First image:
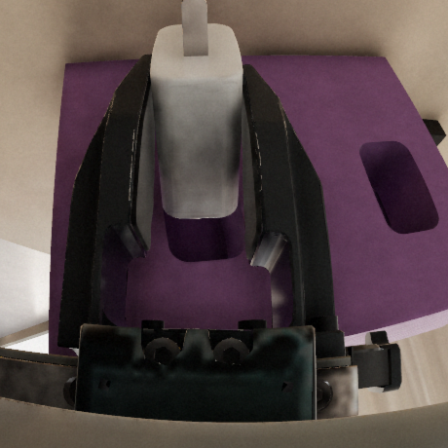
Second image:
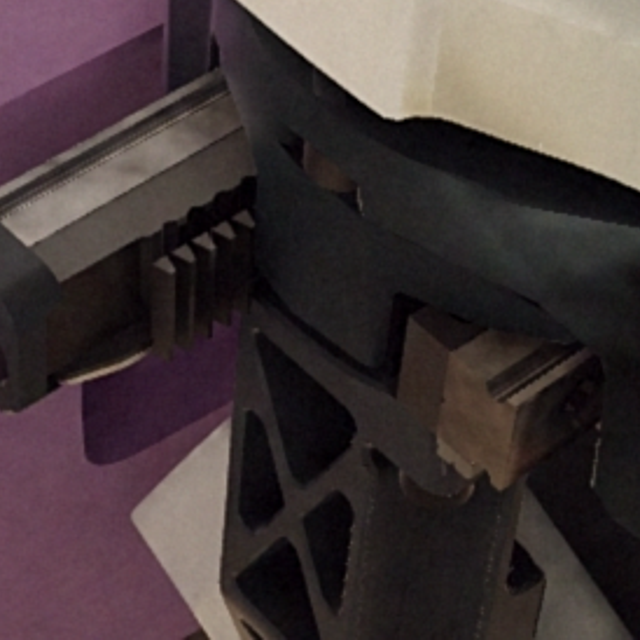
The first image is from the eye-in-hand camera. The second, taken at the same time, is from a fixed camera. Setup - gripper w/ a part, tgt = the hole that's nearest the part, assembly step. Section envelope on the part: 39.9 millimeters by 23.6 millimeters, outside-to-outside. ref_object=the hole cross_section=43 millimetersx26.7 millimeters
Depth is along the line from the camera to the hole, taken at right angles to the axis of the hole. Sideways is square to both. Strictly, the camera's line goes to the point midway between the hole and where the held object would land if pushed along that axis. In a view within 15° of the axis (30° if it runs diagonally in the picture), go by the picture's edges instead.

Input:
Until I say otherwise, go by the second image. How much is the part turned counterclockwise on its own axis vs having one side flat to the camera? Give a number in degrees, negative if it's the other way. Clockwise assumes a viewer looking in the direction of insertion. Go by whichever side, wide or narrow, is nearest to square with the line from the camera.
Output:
-26
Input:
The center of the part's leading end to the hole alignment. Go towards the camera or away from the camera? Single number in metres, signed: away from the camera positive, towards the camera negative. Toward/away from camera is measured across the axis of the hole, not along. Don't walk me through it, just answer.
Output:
-0.004
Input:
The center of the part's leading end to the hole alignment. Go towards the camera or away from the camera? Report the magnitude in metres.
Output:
Towards, 0.004 m
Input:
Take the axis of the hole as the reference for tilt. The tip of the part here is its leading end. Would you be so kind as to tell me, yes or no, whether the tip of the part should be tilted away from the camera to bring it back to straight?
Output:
Yes
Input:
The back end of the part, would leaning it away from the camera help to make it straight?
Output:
No
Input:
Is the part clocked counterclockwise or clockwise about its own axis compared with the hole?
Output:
Clockwise
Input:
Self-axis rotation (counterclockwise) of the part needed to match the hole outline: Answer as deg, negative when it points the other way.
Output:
8
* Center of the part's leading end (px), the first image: [199, 176]
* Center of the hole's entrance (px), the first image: [201, 202]
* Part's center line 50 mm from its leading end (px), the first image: [194, 28]
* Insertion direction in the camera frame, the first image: [-0.03, 0.62, 0.78]
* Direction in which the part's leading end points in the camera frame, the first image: [0.06, 0.82, 0.57]
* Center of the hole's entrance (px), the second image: [195, 322]
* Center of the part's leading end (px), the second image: [260, 414]
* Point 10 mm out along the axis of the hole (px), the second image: [250, 397]
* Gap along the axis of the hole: 0.010 m
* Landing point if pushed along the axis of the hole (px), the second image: [203, 336]
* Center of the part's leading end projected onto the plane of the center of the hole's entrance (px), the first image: [197, 193]
